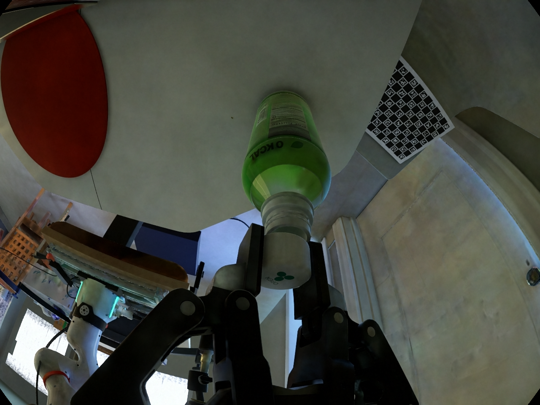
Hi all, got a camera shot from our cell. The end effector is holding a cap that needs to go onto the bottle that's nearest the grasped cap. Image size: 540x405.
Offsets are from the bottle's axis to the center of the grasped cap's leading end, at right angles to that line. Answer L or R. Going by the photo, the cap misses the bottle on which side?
L

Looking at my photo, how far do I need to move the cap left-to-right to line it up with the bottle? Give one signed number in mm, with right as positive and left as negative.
+3.9 mm

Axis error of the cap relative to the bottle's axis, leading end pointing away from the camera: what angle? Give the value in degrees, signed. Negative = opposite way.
-3

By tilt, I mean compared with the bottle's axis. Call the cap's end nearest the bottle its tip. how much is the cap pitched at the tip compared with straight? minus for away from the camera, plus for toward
+3°
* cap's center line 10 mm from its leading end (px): (280, 265)
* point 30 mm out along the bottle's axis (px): (288, 288)
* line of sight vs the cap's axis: 55 degrees
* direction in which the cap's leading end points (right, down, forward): [0.04, -0.69, 0.72]
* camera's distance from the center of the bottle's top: 12.3 cm
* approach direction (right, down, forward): [0.04, -0.66, 0.75]
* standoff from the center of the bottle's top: 6.7 mm
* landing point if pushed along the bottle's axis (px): (280, 239)
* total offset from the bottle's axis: 4.0 mm
